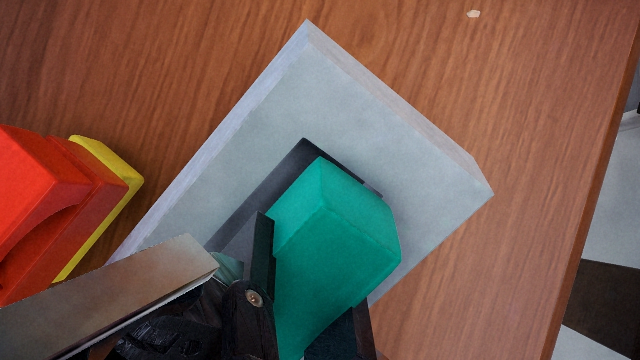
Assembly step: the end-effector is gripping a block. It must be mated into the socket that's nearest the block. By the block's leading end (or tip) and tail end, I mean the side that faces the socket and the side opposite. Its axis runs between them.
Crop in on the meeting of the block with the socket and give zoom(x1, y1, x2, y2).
zoom(100, 0, 460, 360)
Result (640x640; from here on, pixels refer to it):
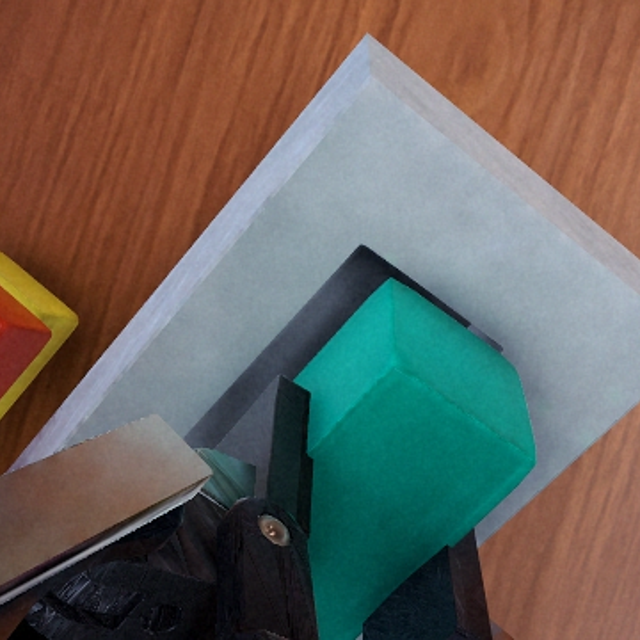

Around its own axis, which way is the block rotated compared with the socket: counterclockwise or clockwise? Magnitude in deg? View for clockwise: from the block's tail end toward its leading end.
Counterclockwise, 1°

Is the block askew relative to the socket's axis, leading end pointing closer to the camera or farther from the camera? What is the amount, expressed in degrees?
Farther, 1°

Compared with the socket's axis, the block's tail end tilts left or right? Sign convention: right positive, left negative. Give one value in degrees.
-1

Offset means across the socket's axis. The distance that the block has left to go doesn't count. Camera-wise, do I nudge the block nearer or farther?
nearer

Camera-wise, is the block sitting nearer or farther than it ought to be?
farther

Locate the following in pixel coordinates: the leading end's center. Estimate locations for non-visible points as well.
(345, 435)

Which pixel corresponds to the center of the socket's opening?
(317, 418)

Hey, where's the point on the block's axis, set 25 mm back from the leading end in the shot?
(342, 524)

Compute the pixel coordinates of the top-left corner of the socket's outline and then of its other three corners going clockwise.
(360, 240), (505, 348), (281, 570), (140, 485)

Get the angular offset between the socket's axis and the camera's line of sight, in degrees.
34°

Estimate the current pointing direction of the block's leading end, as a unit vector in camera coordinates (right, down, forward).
[-0.02, -0.47, 0.88]

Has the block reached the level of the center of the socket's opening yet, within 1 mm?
Yes

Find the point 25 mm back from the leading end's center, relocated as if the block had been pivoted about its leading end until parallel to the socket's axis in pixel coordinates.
(344, 526)

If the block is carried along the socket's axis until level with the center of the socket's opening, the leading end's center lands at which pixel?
(345, 432)

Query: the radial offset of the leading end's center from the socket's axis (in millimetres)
6 mm
